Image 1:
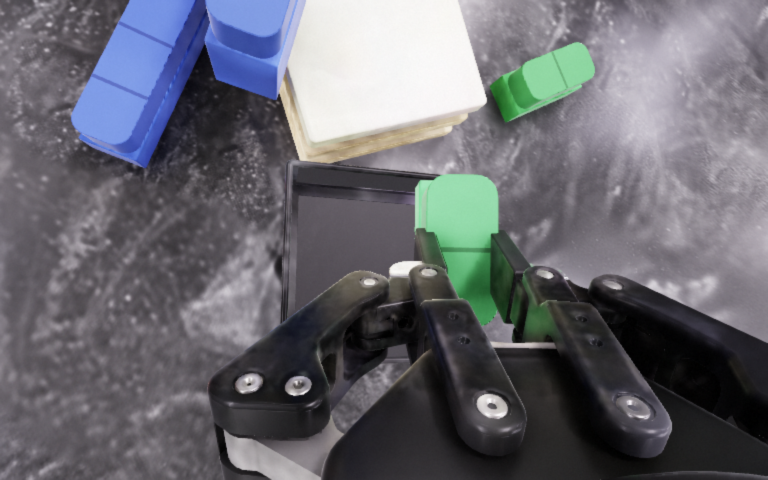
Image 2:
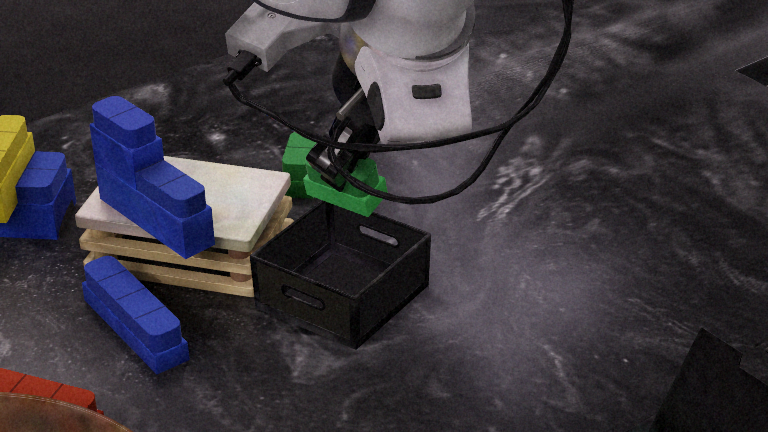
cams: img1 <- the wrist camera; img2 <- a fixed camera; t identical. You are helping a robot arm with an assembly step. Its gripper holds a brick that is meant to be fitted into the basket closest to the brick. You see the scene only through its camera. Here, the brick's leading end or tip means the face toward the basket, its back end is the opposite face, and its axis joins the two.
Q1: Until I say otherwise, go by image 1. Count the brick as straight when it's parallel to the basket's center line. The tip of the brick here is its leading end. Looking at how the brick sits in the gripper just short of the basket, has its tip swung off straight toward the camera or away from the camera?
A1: Its tip has swung 14° away from the camera.
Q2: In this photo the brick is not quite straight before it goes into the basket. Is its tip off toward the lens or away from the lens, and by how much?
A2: Away from the lens, 14°
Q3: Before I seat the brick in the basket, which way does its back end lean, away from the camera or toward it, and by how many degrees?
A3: Toward the camera, by 14 degrees.
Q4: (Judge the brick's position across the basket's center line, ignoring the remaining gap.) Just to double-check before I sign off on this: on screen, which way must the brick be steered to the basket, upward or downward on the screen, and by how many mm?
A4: Downward, 5.8 mm
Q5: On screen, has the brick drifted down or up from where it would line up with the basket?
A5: Up
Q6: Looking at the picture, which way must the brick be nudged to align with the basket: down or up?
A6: Down
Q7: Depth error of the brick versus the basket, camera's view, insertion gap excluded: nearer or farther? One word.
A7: farther
